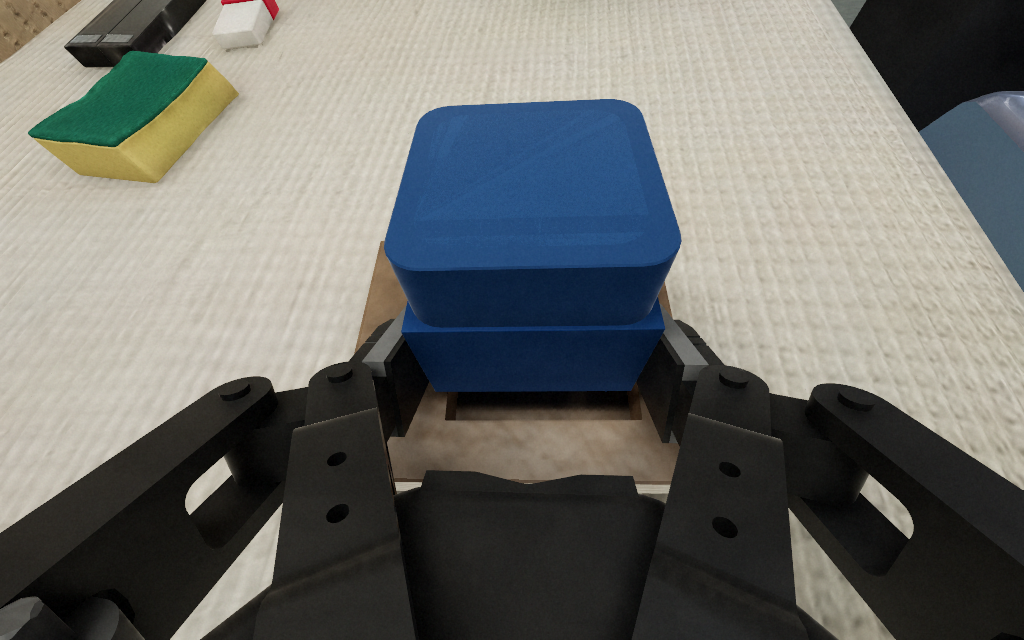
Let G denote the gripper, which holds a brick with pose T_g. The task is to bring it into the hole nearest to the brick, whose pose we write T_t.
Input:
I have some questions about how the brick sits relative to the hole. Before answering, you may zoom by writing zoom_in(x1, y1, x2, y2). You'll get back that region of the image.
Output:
zoom_in(280, 50, 710, 480)
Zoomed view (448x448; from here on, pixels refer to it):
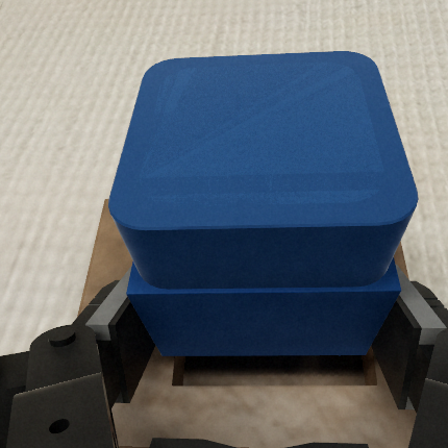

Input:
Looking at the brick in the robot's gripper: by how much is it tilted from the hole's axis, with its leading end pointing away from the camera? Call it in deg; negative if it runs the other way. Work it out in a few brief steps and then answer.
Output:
If it were straight, the brick would be seen about 30° from end-on
It's seen about 34° from end-on
Its back end leans 34 - 30 = 4° away from the camera, so its leading end points toward the camera
Final answer: -4

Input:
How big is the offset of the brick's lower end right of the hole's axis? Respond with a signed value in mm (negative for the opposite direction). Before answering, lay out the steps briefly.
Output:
Leading end at x=261, y=271, hole at x=271, y=294
Gap along the axis ≈ 3.7 mm
Pushed straight in, it lands at x=261, y=276
Its miss has a component of 8.7 px left
Scale that way ≈ 2.84 px/mm
Offset = 8.7 / 2.84 = 3.1 mm
Final answer: -3.1

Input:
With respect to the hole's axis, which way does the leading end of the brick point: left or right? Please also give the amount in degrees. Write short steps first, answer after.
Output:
Leading end at x=261, y=271
50 mm back along its center line: x=260, y=154
If it were straight, that would be at x=256, y=165
The difference has a component of 4.1 px right
At about 4.17 px/mm, that's 4.1 / 4.17 = 1.0 mm
Its back end leans asin(1.0 / 50) = 1° that way, so its leading end points left
Final answer: left, 1°

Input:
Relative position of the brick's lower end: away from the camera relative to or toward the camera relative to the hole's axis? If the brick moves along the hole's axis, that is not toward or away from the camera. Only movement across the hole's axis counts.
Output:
away

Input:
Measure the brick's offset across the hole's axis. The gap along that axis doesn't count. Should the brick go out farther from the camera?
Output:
No
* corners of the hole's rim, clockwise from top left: x=188, y=223, x=353, y=218, x=378, y=385, x=171, y=386
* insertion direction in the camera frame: [0.07, 0.48, 0.88]
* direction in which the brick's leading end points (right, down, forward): [0.05, 0.54, 0.84]
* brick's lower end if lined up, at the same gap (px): x=271, y=289
